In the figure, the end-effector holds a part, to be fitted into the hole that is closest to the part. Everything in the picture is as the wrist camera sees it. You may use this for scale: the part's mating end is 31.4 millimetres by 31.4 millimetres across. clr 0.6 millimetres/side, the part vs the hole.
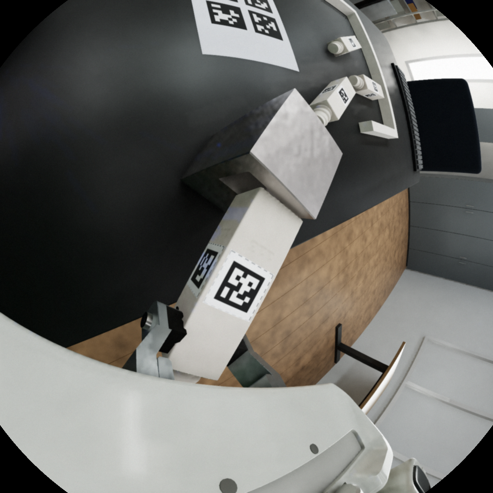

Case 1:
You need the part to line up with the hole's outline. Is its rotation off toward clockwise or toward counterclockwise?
It's off toward counterclockwise.

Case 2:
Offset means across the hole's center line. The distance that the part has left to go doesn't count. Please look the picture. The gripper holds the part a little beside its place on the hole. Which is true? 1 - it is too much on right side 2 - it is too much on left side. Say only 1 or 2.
1

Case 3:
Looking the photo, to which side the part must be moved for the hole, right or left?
Left

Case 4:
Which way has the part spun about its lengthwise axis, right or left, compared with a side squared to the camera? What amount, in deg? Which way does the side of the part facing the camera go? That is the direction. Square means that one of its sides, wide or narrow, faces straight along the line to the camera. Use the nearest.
Right, 25 degrees

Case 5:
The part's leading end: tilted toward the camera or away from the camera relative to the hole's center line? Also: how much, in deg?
0 degrees

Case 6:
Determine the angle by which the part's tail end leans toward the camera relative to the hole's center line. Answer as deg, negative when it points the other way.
0

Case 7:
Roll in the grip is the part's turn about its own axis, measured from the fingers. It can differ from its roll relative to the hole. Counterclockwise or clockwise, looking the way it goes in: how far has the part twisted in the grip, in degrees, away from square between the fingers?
counterclockwise, 10 degrees

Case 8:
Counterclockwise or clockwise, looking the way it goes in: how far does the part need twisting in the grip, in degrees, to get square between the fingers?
clockwise, 10 degrees
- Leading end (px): (268, 206)
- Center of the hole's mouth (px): (252, 192)
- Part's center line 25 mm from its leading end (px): (247, 244)
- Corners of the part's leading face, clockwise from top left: (236, 194), (261, 185), (304, 220), (273, 221)
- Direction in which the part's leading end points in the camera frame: [0.47, -0.87, 0.14]
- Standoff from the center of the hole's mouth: 1.6 mm
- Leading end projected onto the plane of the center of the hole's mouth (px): (269, 204)
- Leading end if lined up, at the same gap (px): (251, 195)
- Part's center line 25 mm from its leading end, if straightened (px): (247, 244)
